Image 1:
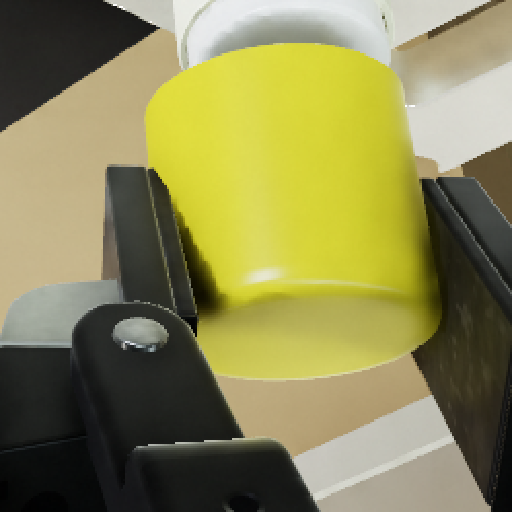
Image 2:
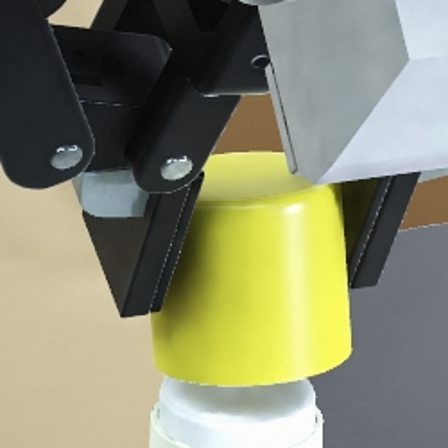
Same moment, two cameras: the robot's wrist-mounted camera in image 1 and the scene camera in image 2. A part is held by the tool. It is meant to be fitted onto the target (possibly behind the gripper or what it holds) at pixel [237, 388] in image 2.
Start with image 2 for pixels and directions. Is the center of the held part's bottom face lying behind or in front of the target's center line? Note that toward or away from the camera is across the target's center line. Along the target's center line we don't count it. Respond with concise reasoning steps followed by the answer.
Image 2: leading end at (252, 356), target at (237, 388)
Image 1: leading end at (272, 109), target at (290, 75)
Let g be the gap along the axis, d the offset away from image 2's camera, and s the offset to the right in image 2
s ≈ 2.1 mm
In image 2 it looks 5.2 mm out along the axis: 0.89 g + 0.45 d = 5.2
In image 1 it looks -2.8 mm across the axis (right is positive): -0.62 d - 0.78 s = -2.8
Solving: g = 4.9 mm, d = 1.9 mm
So: Behind
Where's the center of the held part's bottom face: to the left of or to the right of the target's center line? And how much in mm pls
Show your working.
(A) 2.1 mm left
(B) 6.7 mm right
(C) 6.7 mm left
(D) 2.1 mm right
Leading end at (252, 356), target at (237, 388)
Gap along the axis ≈ 4.9 mm
Pushed straight on, it lands at (251, 383)
Its miss has a component of 13.3 px to the right
Scale that way ≈ 6.36 px/mm
Offset = 13.3 / 6.36 = 2.1 mm
So: D
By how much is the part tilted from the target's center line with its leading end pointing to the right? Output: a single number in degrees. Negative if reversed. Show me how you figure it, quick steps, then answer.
Leading end at (252, 356)
20 mm back along its center line: (244, 233)
If it were straight, that would be at (256, 240)
The difference has a component of 12.4 px to the left
At about 6.44 px/mm, that's 12.4 / 6.44 = 1.9 mm
Its tail end leans asin(1.9 / 20) = 5° that way, so its leading end points to the right
So: 5
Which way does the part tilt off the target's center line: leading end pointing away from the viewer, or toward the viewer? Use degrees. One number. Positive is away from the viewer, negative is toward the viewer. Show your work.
Leading end at (252, 356)
20 mm back along its center line: (244, 233)
If it were straight, that would be at (256, 240)
The difference has a component of 8.3 px away from the viewer
At about 2.72 px/mm, that's 8.3 / 2.72 = 3.1 mm
Its tail end leans asin(3.1 / 20) = 9° that way, so its leading end points toward the viewer
So: -9
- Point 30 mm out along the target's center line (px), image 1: (324, 280)
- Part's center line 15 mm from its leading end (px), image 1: (287, 221)
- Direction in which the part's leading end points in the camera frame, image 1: [-0.02, -0.86, 0.51]
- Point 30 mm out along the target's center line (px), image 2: (244, 215)
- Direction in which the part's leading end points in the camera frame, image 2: [0.05, 0.96, 0.29]
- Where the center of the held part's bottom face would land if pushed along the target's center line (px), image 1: (268, 79)
